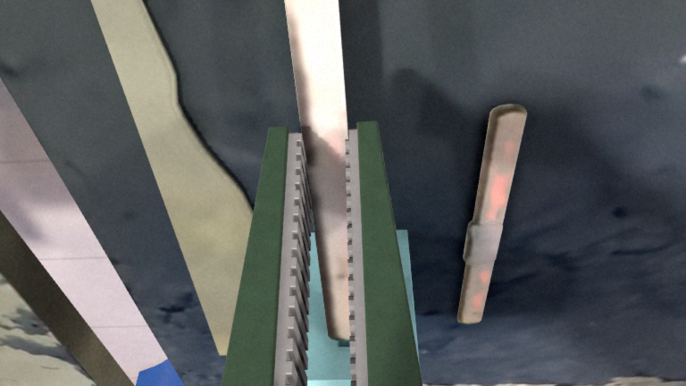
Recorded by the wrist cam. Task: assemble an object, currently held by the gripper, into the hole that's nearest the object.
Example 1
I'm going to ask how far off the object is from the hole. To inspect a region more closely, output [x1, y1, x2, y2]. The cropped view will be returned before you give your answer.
[300, 250, 420, 370]
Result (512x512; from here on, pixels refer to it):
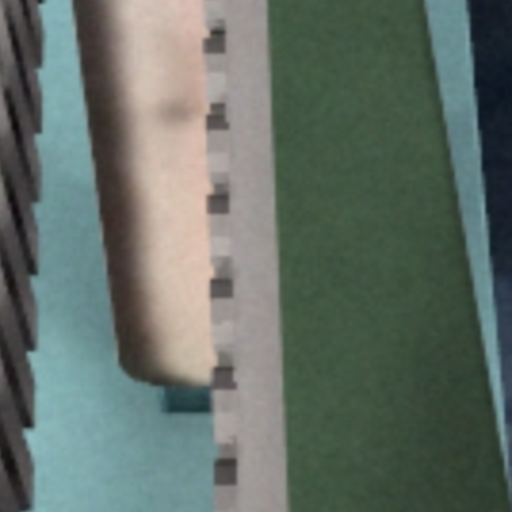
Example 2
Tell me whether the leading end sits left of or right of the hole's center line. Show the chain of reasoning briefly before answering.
Leading end at (195, 381), hole at (239, 395)
Gap along the axis ≈ 1.8 mm
Pushed straight in, it lands at (197, 393)
Its miss has a component of 41.2 px left
Scale that way ≈ 13.03 px/mm
Offset = 41.2 / 13.03 = 3.2 mm
=> left
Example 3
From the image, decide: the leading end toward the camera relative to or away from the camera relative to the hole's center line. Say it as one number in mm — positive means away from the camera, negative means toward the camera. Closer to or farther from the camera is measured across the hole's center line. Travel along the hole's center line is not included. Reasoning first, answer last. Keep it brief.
Leading end at (195, 381), hole at (239, 395)
Gap along the axis ≈ 1.8 mm
Pushed straight in, it lands at (197, 393)
Its miss has a component of 6.6 px away from the camera
Scale that way ≈ 11.82 px/mm
Offset = 6.6 / 11.82 = 0.6 mm
=> 0.6
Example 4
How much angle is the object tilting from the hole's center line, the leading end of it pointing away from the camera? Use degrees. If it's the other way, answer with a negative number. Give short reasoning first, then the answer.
If it were straight, the object would be seen about 29° from end-on
It's seen about 40° from end-on
Its tail end leans 40 - 29 = 11° away from the camera, so its leading end points toward the camera
=> -11
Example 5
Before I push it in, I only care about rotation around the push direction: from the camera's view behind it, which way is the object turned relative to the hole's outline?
Counterclockwise
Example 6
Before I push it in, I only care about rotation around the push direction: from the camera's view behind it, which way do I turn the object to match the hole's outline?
Clockwise
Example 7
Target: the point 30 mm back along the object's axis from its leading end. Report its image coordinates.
(166, 94)
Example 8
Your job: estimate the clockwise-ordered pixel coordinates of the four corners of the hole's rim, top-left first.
(156, 380), (321, 377), (322, 410), (156, 414)
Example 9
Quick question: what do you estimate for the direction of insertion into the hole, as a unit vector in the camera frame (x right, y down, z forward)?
[0.06, 0.69, 0.72]
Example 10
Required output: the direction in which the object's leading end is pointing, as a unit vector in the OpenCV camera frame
[0.07, 0.81, 0.58]
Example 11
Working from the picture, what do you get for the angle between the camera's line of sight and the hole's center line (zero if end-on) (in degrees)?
29 degrees
